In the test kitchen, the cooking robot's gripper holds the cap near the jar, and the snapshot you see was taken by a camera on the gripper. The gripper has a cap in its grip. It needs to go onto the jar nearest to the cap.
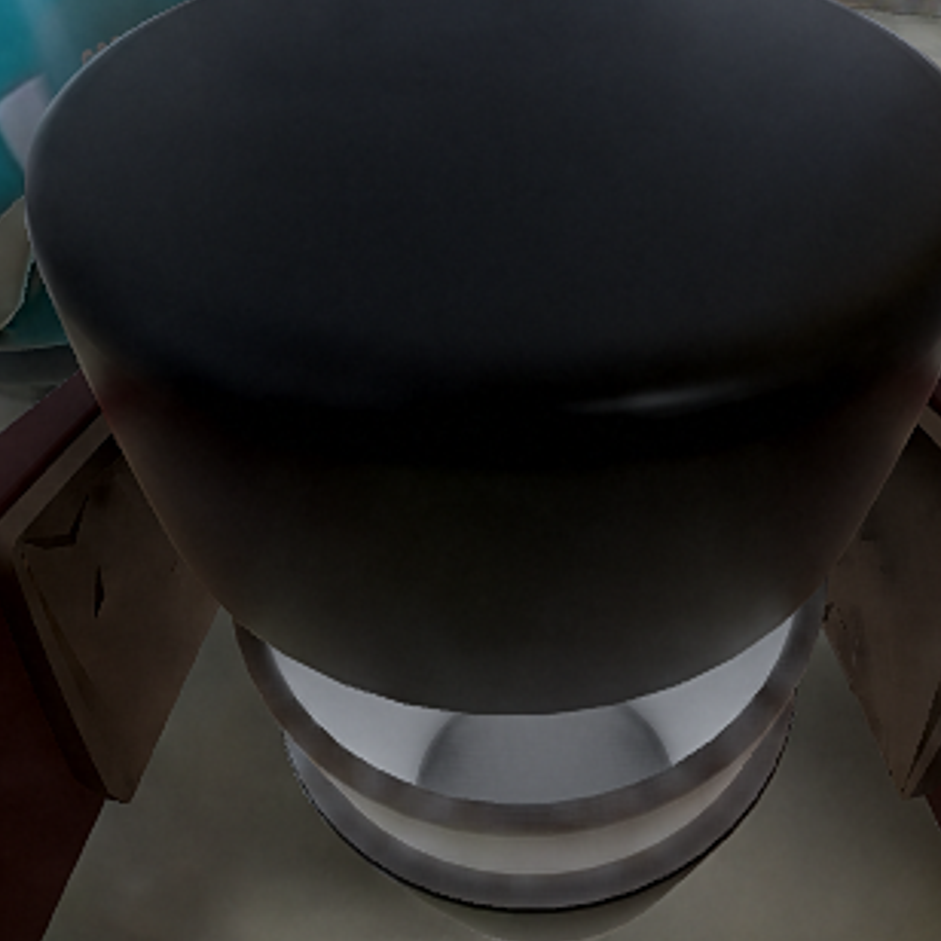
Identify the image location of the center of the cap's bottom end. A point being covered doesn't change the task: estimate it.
[511, 358]
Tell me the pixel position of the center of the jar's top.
[525, 527]
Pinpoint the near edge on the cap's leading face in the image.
[538, 720]
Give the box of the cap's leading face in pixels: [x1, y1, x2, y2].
[144, 169, 873, 719]
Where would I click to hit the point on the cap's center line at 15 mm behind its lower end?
[512, 165]
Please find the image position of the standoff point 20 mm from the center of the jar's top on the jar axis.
[507, 303]
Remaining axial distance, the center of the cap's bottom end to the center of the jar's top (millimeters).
8 mm
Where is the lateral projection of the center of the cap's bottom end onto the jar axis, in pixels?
[519, 453]
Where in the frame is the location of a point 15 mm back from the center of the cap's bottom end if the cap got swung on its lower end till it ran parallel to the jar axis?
[495, 165]
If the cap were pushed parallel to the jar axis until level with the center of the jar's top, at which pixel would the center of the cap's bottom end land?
[517, 436]
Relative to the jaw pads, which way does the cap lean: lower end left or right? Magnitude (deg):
0.6° left
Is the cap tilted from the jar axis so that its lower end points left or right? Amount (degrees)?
3.7° left
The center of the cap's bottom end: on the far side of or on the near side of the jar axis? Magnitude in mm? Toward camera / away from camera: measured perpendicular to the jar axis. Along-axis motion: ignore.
8 mm to the far side
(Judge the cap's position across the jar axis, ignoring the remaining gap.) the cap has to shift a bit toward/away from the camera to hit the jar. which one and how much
toward, 8 mm
